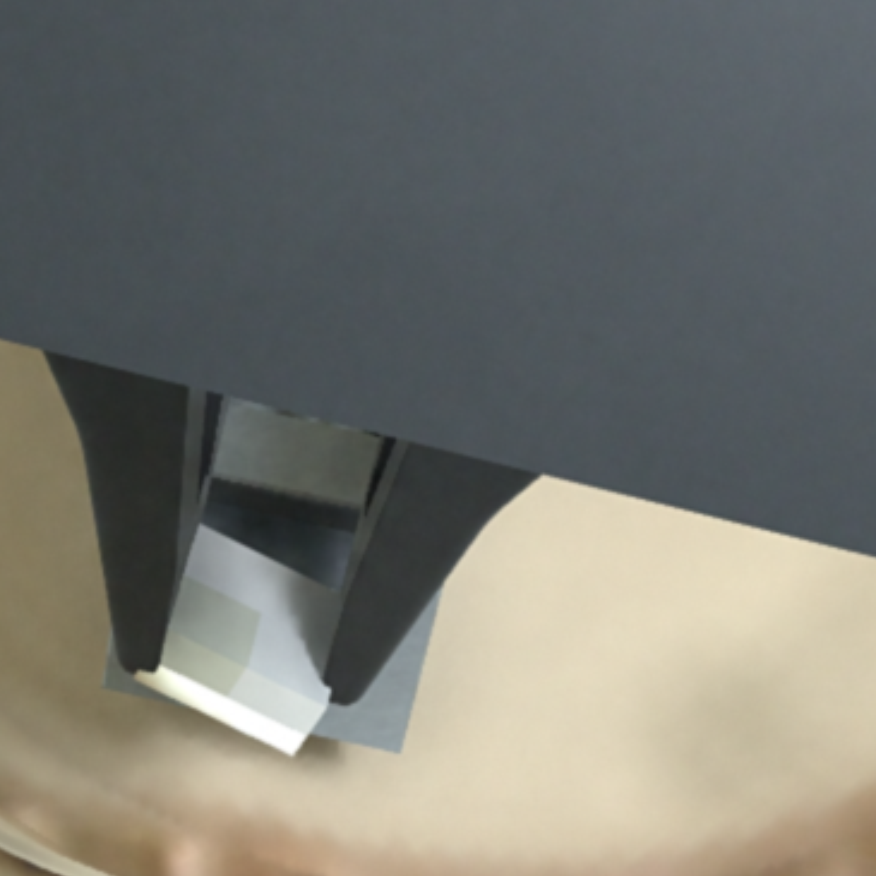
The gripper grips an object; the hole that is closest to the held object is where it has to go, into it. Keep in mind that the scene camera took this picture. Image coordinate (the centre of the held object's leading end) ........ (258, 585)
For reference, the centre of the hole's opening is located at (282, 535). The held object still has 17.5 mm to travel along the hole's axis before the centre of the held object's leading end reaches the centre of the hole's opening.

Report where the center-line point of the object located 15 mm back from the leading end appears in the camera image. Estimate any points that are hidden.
(230, 692)
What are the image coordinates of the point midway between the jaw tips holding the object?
(247, 645)
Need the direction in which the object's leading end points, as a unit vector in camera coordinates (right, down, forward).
[0.11, -0.56, 0.82]
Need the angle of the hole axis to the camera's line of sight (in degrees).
39 degrees
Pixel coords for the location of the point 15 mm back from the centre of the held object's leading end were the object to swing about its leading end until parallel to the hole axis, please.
(229, 698)
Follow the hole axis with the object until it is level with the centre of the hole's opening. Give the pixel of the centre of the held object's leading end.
(288, 467)
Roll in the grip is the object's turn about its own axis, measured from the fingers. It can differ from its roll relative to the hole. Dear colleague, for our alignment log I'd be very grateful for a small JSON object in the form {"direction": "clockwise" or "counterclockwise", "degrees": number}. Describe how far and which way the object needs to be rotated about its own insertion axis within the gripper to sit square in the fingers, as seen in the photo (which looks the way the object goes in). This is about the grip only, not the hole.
{"direction": "counterclockwise", "degrees": 16}
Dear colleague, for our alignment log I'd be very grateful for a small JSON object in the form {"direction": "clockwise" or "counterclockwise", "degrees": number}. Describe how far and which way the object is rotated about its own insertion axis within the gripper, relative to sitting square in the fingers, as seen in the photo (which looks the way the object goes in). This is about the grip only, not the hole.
{"direction": "clockwise", "degrees": 16}
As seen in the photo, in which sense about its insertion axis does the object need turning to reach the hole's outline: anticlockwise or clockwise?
anticlockwise
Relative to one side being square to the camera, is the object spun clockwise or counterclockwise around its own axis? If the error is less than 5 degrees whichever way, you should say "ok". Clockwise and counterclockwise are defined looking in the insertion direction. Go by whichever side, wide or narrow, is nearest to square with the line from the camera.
clockwise
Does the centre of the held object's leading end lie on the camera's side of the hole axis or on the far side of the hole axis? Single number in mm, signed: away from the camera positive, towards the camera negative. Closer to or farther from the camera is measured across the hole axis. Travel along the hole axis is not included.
-8
